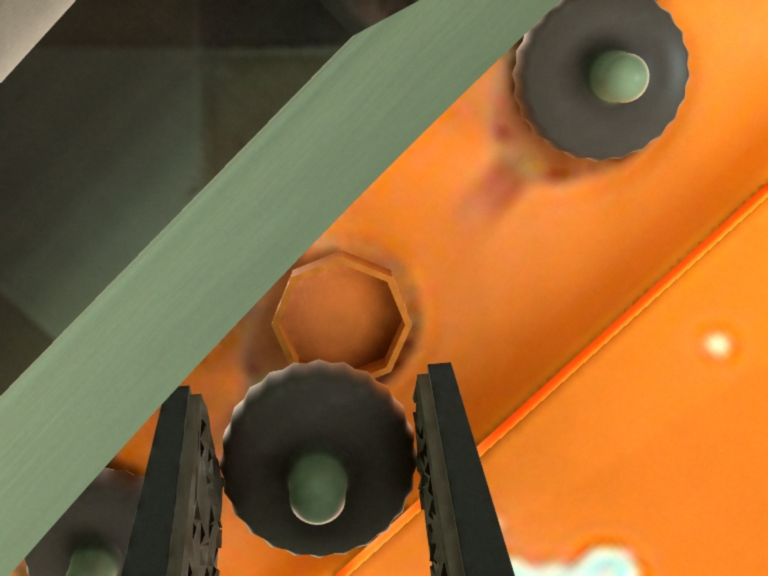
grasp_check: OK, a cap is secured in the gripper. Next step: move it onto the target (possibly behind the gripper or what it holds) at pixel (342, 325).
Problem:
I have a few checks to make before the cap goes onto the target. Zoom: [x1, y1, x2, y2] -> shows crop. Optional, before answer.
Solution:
[80, 120, 530, 570]
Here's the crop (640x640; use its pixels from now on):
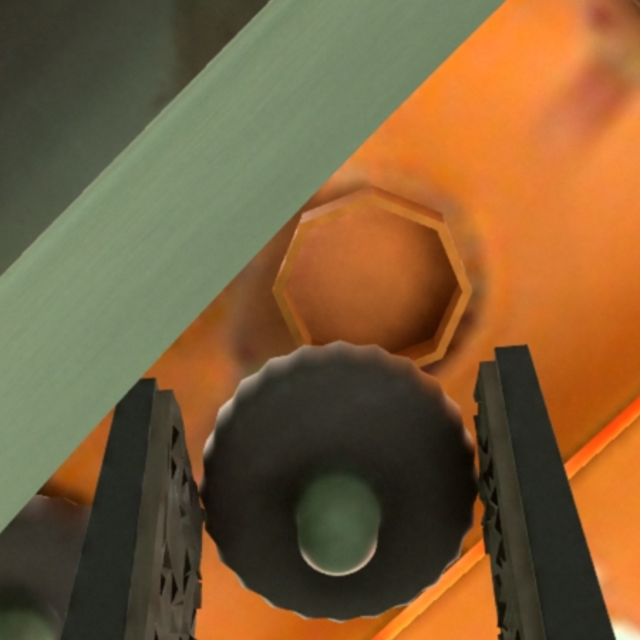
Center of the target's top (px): (372, 292)
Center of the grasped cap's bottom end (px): (340, 469)
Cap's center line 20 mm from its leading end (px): (338, 531)
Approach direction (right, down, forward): [-0.04, -0.26, 0.97]
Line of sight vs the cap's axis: 21°
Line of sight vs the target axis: 17°
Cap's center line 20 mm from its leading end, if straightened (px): (337, 542)
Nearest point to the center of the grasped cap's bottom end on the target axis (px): (372, 366)
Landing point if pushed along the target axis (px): (345, 380)
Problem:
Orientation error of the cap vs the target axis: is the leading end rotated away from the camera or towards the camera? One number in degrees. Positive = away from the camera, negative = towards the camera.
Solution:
4
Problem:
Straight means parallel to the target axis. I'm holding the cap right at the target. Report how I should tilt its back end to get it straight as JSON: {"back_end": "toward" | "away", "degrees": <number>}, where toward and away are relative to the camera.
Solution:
{"back_end": "away", "degrees": 4}
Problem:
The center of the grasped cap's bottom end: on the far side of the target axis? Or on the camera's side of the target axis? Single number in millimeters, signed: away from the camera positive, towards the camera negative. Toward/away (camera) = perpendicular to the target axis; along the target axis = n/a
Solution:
14.6
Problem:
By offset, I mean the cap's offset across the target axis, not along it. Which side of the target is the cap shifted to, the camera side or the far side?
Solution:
The far side, 14.6 mm.
